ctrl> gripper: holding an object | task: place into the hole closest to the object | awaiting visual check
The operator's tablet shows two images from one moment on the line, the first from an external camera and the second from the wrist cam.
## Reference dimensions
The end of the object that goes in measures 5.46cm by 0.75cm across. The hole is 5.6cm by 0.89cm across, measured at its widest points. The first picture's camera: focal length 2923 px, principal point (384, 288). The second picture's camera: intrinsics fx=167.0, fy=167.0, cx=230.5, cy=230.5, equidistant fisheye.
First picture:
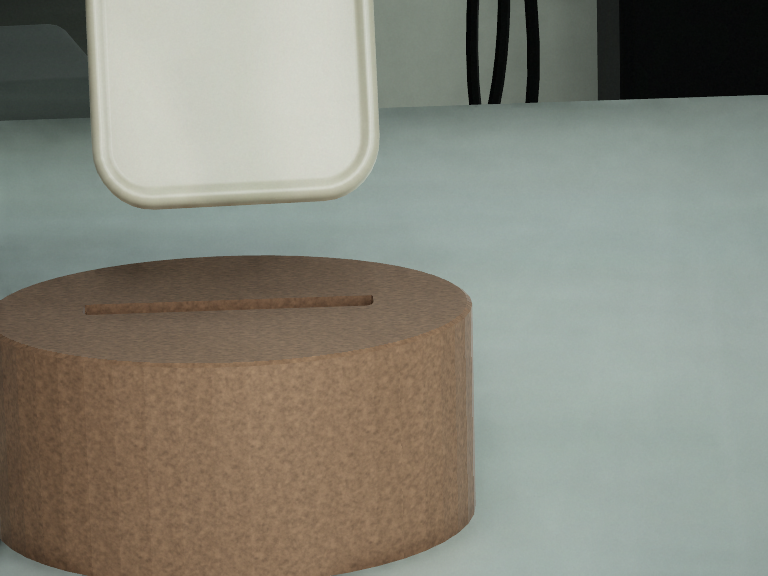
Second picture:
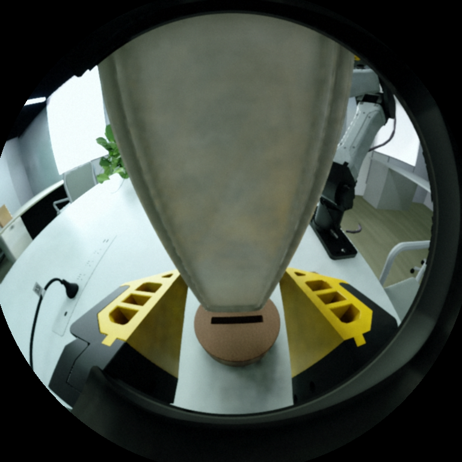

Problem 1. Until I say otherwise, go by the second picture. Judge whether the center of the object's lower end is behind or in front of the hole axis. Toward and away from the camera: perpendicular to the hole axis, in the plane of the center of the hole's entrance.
Behind
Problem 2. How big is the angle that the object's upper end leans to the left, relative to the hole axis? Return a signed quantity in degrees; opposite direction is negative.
-1
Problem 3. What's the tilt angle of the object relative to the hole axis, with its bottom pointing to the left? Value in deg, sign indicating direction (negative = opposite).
1
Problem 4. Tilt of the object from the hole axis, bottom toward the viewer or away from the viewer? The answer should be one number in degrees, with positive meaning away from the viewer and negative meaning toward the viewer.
14
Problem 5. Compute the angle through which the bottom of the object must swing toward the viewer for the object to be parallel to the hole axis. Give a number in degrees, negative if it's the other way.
14
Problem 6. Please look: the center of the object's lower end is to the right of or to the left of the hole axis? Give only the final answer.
Left
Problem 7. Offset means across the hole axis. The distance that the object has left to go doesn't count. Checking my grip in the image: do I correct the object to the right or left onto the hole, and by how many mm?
Right, 2.5 mm
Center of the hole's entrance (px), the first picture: (228, 305)
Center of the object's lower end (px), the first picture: (238, 205)
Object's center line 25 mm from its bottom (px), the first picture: (232, 73)
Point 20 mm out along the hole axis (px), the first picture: (224, 203)
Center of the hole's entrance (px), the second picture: (237, 320)
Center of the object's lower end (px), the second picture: (234, 308)
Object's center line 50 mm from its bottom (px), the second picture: (233, 292)
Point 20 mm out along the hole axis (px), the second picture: (236, 312)
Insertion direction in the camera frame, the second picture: [0.04, 0.81, 0.59]
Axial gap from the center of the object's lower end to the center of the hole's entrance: 20.2 mm
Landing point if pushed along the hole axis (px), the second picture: (234, 317)
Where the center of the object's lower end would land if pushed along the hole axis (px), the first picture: (241, 309)
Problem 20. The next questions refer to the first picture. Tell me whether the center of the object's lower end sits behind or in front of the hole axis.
In front
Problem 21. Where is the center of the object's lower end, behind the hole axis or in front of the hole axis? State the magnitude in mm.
In front, 3.9 mm
